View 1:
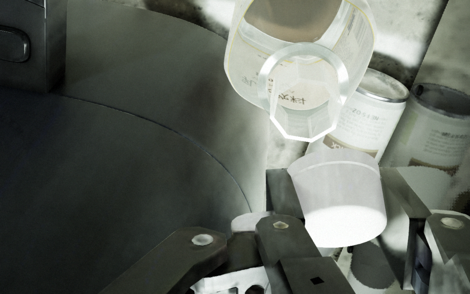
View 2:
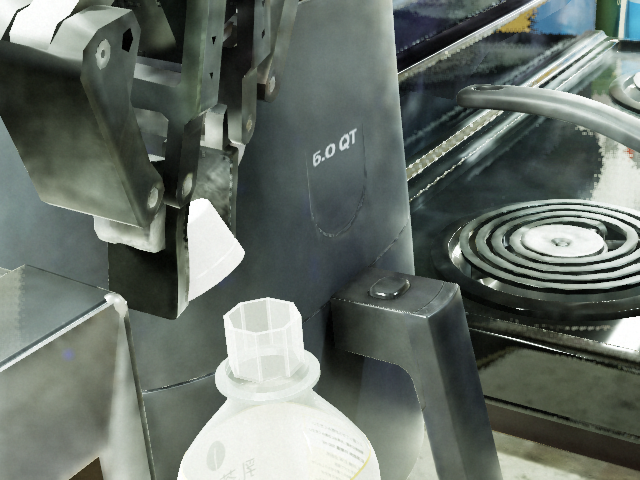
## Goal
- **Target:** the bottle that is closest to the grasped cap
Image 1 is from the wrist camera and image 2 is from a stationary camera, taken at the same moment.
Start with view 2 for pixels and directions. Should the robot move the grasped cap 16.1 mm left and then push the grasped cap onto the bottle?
No. That move goes the wrong way. Swing the grasped cap's rear end 26° right and 9° towards the camera, pivoting on its leading end. Move the grasped cap 16.1 mm right. Then push it straight on.
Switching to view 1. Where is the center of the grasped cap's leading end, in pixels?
[331, 172]
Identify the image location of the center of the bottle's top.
[305, 111]
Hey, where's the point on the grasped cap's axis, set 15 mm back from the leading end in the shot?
[337, 216]
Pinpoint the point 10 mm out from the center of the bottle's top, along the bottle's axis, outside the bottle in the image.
[307, 125]
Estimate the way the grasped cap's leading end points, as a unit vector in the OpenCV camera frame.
[-0.02, -0.84, 0.54]
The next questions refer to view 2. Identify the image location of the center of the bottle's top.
[261, 315]
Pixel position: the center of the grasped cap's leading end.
[203, 278]
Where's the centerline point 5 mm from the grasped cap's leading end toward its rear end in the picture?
[194, 265]
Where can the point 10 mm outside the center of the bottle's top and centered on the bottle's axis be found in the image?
[258, 286]
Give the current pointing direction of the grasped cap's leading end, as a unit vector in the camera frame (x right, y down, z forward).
[0.52, 0.81, 0.27]
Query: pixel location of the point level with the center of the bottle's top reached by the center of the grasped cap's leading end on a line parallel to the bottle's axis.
[209, 323]
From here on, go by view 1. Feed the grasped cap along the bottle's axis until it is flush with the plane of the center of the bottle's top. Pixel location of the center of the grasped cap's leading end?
[327, 148]
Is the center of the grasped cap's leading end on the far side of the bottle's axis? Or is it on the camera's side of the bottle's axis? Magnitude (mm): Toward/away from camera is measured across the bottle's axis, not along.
far side, 15.3 mm
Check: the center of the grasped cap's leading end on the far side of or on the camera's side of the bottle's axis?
far side
